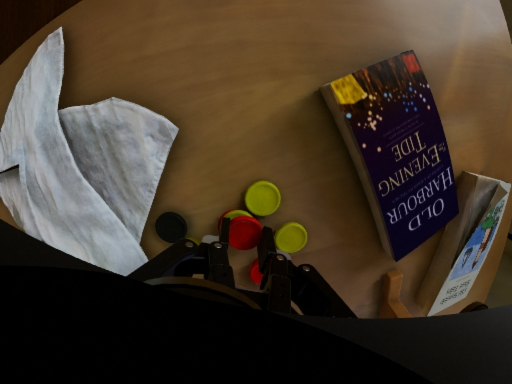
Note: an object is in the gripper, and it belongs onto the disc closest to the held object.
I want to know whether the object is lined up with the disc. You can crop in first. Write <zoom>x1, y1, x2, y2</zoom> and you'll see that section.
<zoom>190, 170, 290, 270</zoom>
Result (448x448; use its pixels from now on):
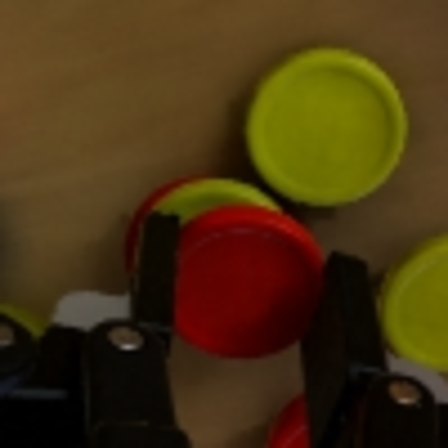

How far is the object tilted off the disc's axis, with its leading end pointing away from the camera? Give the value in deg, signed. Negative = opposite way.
-4

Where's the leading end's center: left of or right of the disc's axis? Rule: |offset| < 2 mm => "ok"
Right

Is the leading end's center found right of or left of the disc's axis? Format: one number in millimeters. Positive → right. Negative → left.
5.0
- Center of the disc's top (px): [215, 262]
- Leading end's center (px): [241, 276]
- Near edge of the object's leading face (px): [243, 202]
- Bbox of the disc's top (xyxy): [135, 189, 295, 331]
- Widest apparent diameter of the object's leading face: 168 px
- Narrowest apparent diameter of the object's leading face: 143 px
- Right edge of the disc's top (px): [296, 264]
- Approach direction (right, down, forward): [-0.05, -0.31, 0.95]
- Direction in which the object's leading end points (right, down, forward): [-0.06, -0.37, 0.93]
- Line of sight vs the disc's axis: 27 degrees
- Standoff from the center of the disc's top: 10.0 mm
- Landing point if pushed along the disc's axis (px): [241, 253]
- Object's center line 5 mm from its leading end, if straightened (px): [241, 289]
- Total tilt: 4 degrees
